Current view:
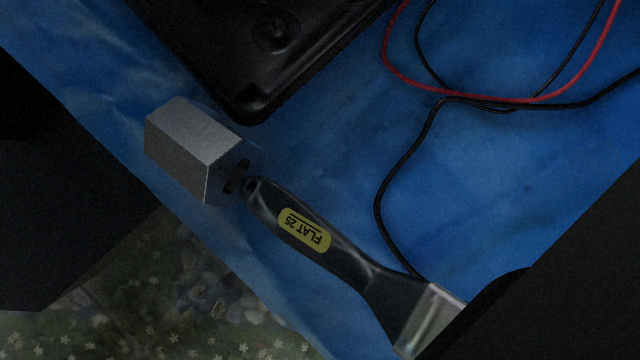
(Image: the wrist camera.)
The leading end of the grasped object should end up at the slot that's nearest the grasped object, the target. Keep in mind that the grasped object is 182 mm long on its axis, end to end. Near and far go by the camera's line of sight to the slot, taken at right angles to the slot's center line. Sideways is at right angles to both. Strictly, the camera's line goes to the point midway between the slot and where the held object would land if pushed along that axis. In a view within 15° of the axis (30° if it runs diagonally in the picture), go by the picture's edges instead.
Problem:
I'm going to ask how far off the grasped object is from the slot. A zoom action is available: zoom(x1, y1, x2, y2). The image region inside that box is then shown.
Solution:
zoom(180, 90, 360, 270)
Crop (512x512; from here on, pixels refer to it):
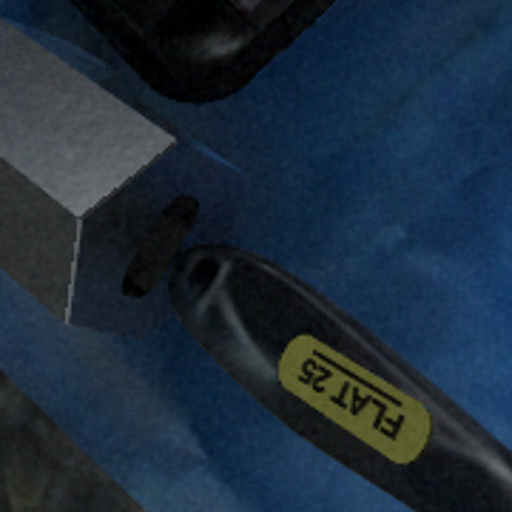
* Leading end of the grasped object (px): (180, 264)
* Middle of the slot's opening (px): (160, 247)
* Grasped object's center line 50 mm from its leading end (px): (342, 387)
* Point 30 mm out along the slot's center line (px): (273, 333)
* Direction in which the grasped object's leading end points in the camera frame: [-0.64, -0.38, 0.67]
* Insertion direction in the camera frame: [-0.74, -0.50, 0.46]
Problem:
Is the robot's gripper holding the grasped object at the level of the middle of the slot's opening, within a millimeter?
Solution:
Yes
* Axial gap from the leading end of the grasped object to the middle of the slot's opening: 0.0010 m
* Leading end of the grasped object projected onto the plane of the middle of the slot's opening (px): (177, 262)
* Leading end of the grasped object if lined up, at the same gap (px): (164, 249)
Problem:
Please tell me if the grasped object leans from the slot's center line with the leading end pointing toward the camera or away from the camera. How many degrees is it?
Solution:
Away, 15 deg
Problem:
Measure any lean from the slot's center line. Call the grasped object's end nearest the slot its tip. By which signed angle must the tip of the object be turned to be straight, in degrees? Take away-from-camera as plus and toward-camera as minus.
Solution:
-15°
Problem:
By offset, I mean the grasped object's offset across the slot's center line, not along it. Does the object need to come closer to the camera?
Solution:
Yes.
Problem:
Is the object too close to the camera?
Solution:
No.
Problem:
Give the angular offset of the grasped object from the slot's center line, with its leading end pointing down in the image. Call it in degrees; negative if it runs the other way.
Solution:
0
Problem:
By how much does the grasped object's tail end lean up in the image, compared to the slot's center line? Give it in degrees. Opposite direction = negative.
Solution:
0
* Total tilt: 15 deg
